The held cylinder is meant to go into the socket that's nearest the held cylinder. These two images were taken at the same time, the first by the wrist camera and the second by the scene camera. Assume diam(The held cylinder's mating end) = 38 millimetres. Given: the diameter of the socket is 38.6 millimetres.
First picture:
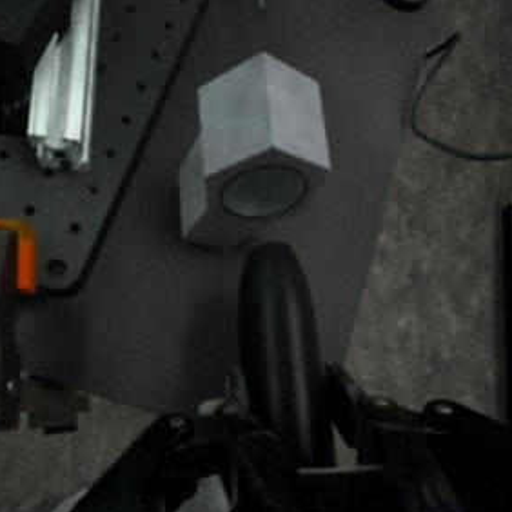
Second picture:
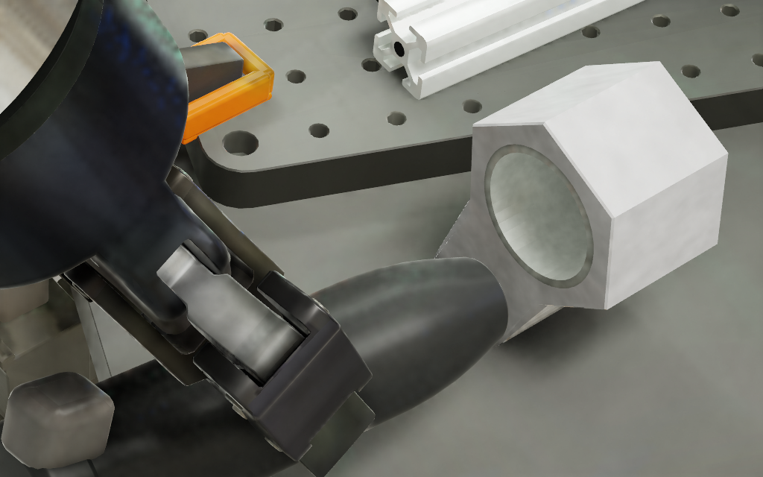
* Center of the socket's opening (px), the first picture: (263, 194)
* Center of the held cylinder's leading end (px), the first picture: (269, 253)
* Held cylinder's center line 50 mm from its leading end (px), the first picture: (279, 346)
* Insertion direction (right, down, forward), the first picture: [-0.08, -0.98, 0.17]
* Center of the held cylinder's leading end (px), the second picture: (480, 298)
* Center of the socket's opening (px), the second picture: (537, 216)
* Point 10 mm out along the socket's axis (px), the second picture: (511, 231)
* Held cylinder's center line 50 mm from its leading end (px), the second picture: (340, 361)
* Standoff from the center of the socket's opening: 23.4 mm
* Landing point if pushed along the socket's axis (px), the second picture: (542, 263)
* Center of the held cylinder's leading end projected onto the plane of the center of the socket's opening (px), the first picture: (264, 211)
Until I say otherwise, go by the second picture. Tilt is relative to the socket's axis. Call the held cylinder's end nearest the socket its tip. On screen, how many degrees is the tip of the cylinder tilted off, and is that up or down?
5°, down
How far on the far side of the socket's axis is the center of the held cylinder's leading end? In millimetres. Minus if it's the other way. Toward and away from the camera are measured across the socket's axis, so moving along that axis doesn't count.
9.4
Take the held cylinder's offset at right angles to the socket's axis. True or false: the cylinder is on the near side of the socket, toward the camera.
False
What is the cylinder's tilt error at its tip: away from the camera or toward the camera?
The tip is off by 4° away from the camera.
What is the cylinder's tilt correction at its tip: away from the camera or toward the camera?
The tip needs 4° toward the camera.
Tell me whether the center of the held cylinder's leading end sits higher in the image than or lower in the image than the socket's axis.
Lower
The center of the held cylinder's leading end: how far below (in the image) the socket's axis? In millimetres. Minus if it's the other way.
11.9
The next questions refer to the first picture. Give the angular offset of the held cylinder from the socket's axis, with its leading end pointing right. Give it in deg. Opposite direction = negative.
0
